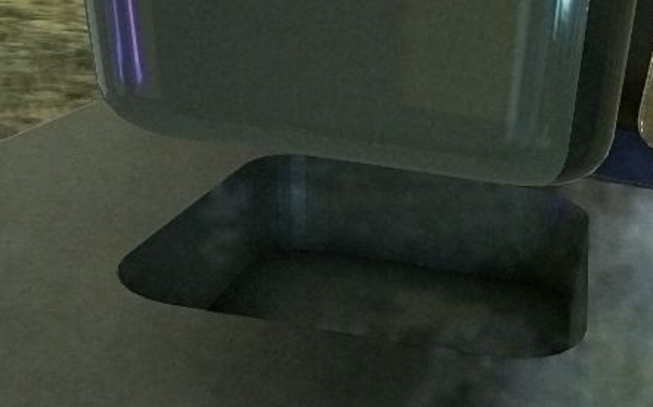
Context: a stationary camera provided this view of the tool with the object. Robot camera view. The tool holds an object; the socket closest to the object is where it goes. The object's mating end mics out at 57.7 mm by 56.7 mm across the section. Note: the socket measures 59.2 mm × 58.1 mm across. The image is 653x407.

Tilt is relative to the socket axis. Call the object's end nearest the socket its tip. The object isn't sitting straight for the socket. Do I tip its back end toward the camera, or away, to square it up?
Toward
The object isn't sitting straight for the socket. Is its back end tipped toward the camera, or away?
Away
